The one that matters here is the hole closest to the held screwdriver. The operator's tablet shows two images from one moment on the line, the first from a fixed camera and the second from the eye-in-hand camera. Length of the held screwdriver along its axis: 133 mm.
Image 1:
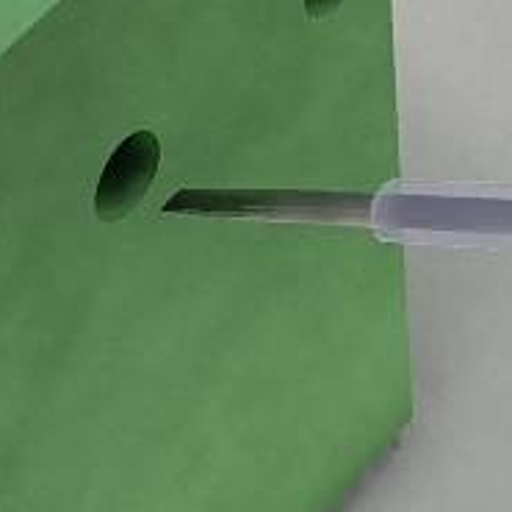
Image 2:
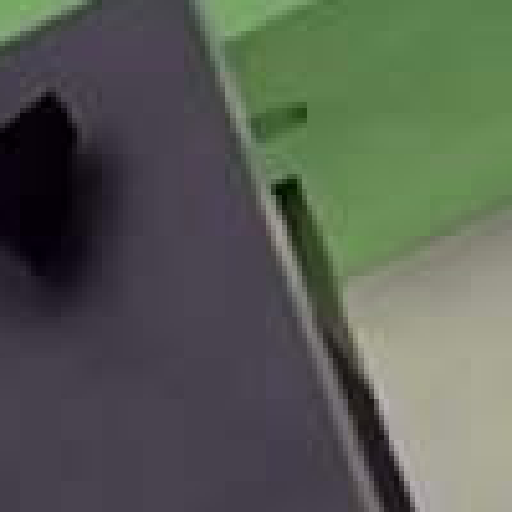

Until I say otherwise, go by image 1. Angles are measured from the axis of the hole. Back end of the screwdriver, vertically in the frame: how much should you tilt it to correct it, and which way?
16.4°, down

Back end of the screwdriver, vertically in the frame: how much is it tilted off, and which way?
16.4°, up

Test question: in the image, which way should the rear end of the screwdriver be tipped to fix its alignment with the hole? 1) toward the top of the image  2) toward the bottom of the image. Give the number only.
2

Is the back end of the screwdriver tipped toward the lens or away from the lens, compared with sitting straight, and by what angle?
Toward the lens, 14.8°

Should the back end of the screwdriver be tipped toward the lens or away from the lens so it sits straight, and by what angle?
Away from the lens, 14.8°

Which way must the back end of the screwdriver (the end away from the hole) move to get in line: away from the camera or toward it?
Away from the camera
